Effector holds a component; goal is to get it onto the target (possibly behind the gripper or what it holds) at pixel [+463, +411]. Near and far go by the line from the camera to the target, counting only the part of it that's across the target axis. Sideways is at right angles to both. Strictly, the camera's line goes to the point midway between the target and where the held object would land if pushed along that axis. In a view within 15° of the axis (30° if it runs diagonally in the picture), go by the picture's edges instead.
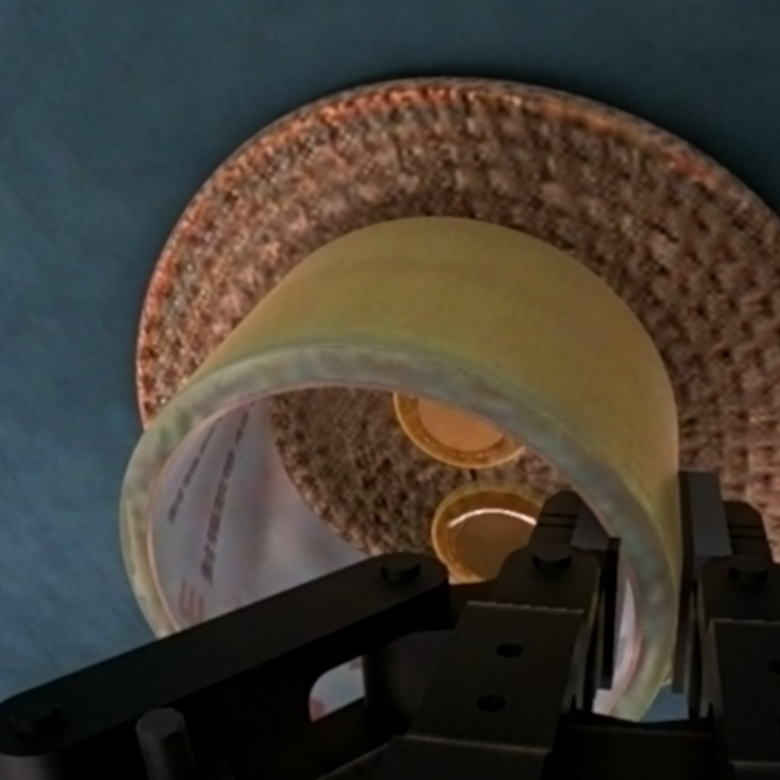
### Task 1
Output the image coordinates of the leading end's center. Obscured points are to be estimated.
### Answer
(450, 434)
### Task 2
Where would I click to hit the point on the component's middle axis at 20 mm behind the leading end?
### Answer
(427, 491)
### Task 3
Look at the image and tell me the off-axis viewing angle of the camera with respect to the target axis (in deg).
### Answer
33
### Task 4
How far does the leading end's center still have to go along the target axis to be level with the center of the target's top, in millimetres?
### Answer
1.7 mm
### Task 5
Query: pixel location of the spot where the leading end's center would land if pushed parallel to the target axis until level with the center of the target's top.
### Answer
(452, 429)
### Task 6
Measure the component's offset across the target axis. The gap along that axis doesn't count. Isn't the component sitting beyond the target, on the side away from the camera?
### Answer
Yes
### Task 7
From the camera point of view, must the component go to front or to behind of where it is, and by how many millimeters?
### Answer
To front, 4.9 mm
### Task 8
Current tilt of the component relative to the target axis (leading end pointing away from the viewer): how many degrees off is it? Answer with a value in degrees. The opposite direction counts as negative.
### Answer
0
